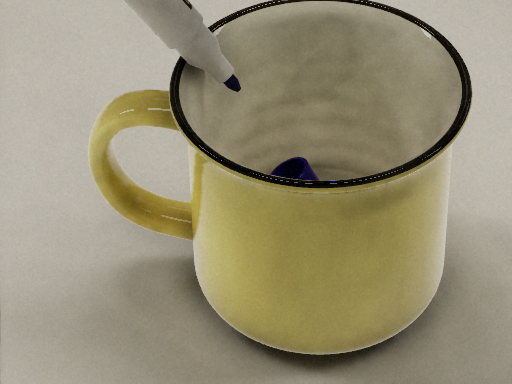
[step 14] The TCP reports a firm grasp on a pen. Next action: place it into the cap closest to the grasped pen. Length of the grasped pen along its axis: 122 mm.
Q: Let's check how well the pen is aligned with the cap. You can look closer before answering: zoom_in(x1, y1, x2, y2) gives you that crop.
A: zoom_in(170, 40, 410, 280)
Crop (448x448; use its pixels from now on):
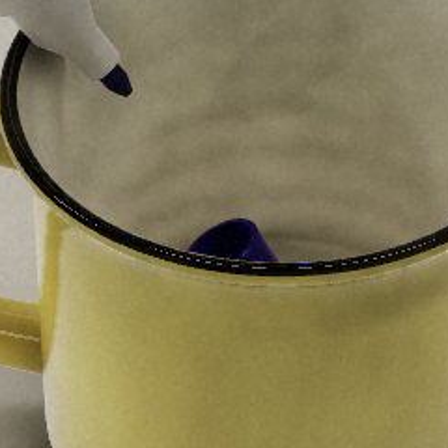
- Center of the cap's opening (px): [219, 246]
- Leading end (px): [129, 94]
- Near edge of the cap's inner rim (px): [229, 262]
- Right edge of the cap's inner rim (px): [249, 226]
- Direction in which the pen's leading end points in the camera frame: [0.61, 0.63, 0.47]
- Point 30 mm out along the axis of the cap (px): [138, 125]
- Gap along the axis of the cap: 34.6 mm
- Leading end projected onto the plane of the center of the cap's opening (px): [223, 235]
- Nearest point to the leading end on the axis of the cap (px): [125, 105]
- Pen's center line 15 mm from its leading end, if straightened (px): [87, 30]
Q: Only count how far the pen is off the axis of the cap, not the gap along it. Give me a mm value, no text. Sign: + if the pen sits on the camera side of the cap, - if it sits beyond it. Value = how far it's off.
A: -2.8
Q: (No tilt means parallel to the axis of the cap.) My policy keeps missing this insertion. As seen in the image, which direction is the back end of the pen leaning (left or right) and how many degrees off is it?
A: Left, 8 degrees
